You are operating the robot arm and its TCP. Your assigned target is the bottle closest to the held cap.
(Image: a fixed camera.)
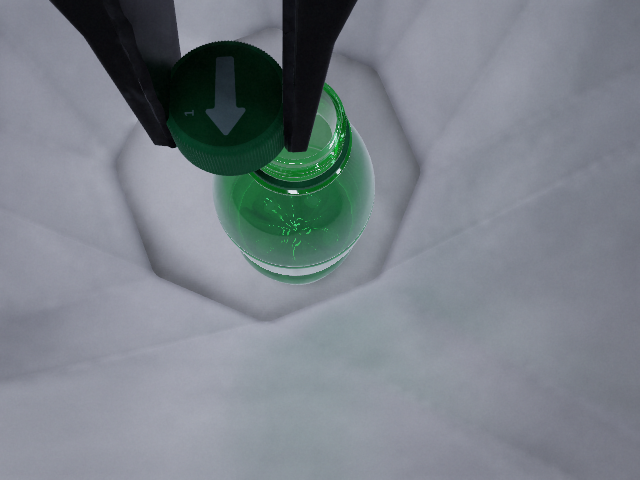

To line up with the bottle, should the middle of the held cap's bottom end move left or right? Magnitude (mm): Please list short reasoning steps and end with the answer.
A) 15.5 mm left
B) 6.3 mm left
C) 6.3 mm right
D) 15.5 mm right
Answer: Lower end at [231, 120], bottle at [294, 118]
Gap along the axis ≈ 3.9 mm
Pushed straight on, it lands at [233, 125]
Its miss has a component of 61.1 px left
Scale that way ≈ 3.94 px/mm
Offset = 61.1 / 3.94 = 15.5 mm
Answer: D
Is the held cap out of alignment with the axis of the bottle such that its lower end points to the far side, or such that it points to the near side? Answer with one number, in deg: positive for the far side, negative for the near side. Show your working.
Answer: Lower end at [231, 120]
10 mm back along its center line: [226, 99]
If it were straight, that would be at [227, 104]
The difference has a component of 4.5 px to the far side
At about 4.11 px/mm, that's 4.5 / 4.11 = 1.1 mm
Its top leans asin(1.1 / 10) = 6° that way, so its lower end points to the near side
Answer: -6
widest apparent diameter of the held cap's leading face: 122 px
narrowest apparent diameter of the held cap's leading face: 109 px
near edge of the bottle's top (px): [301, 164]
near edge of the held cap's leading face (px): [239, 175]
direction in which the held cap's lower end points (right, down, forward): [-0.02, 0.27, 0.96]
